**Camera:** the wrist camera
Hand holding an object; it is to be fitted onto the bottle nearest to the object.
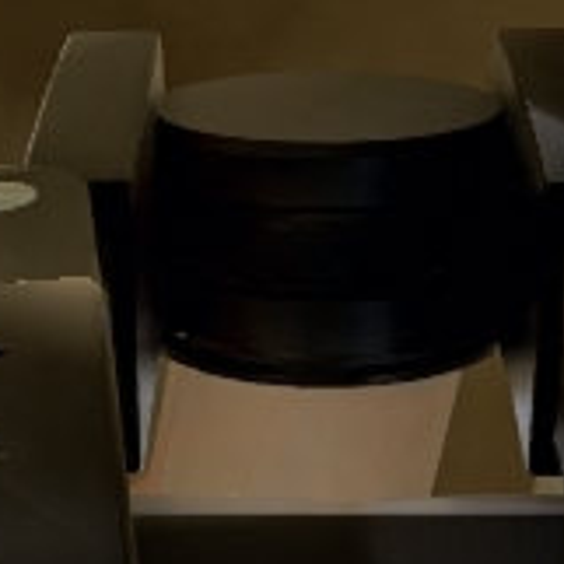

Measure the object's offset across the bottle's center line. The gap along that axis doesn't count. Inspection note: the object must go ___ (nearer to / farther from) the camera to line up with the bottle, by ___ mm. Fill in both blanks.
Farther from, 6.7 mm

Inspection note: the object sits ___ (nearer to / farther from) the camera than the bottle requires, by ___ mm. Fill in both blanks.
Nearer to, 6.7 mm

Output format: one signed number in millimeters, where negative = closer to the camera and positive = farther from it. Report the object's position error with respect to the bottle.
-6.7

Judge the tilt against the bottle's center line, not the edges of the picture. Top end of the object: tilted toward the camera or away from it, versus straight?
Away

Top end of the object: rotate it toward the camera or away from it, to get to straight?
Toward

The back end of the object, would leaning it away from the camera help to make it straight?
No

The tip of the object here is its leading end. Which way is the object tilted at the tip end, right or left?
Right
